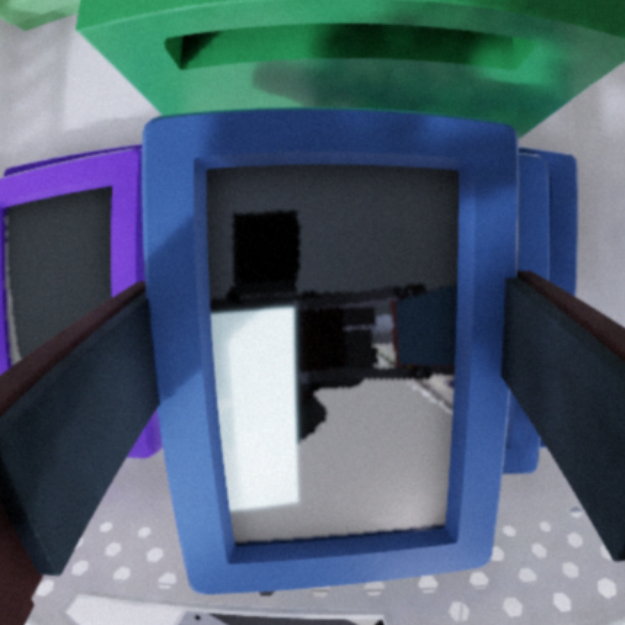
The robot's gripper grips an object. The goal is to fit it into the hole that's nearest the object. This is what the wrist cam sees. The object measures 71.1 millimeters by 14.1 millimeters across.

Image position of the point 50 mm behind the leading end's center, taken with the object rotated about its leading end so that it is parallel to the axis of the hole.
[337, 369]
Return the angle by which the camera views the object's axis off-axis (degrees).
73°
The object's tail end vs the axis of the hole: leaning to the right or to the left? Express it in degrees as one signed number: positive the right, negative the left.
0
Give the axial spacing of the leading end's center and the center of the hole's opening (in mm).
16.4 mm
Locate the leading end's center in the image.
[334, 113]
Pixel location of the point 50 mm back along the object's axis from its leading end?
[336, 366]
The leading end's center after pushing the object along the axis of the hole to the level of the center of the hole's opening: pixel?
[334, 42]
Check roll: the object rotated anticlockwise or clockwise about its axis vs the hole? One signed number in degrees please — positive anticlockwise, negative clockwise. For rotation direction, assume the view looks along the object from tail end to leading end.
-6
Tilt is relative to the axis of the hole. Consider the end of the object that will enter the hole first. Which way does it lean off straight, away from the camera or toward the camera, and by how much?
Toward the camera, 4°
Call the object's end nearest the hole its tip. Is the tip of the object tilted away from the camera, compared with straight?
No
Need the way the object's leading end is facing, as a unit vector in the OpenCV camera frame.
[0.00, -0.94, -0.33]
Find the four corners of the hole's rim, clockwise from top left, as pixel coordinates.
[158, 39], [541, 42], [515, 70], [180, 70]
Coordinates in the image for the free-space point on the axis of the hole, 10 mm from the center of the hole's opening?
[351, 84]
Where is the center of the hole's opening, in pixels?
[351, 41]
